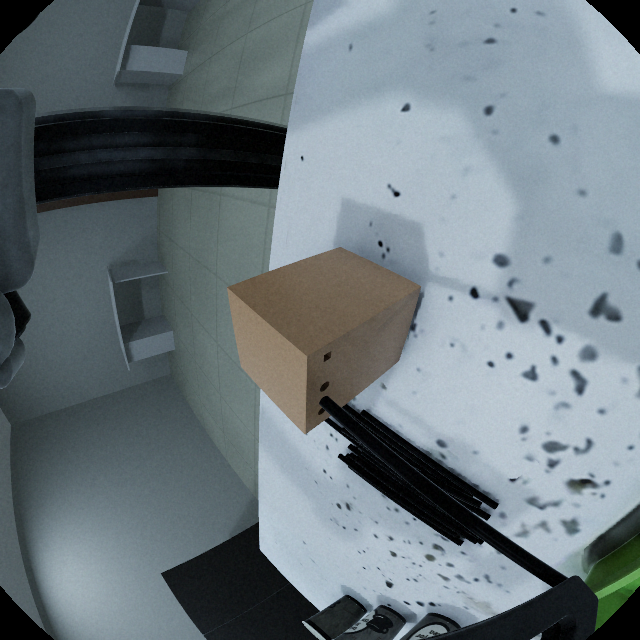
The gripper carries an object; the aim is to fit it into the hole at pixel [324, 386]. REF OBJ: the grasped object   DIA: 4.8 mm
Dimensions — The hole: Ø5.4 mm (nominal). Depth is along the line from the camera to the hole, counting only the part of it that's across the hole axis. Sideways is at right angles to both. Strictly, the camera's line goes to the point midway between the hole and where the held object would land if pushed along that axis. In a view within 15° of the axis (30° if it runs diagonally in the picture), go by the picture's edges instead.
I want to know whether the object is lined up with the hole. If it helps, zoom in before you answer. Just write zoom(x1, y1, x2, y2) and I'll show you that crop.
zoom(290, 360, 420, 490)
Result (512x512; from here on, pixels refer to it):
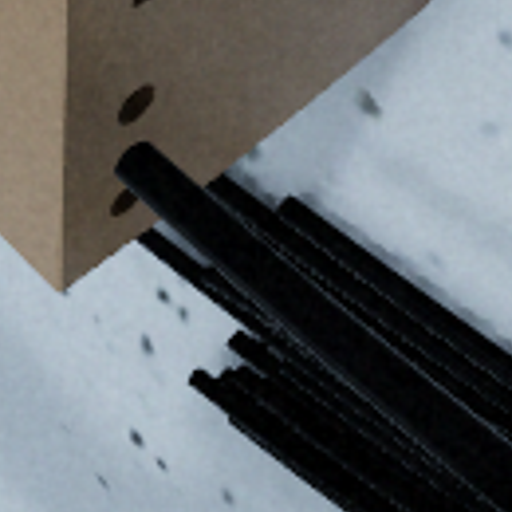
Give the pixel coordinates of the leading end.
(133, 160)
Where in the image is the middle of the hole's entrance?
(136, 105)
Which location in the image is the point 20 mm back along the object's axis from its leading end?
(274, 284)
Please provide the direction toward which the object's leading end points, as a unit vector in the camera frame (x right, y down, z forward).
[-0.62, -0.40, 0.68]
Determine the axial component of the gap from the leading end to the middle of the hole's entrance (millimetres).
6
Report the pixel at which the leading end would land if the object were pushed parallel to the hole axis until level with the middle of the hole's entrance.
(91, 122)
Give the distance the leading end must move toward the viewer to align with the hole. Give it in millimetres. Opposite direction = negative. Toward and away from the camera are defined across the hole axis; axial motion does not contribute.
-5
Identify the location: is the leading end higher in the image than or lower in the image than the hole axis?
Lower
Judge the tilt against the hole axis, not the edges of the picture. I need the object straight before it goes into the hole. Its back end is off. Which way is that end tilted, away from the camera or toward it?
Toward the camera.
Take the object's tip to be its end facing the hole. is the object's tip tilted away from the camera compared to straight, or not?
yes
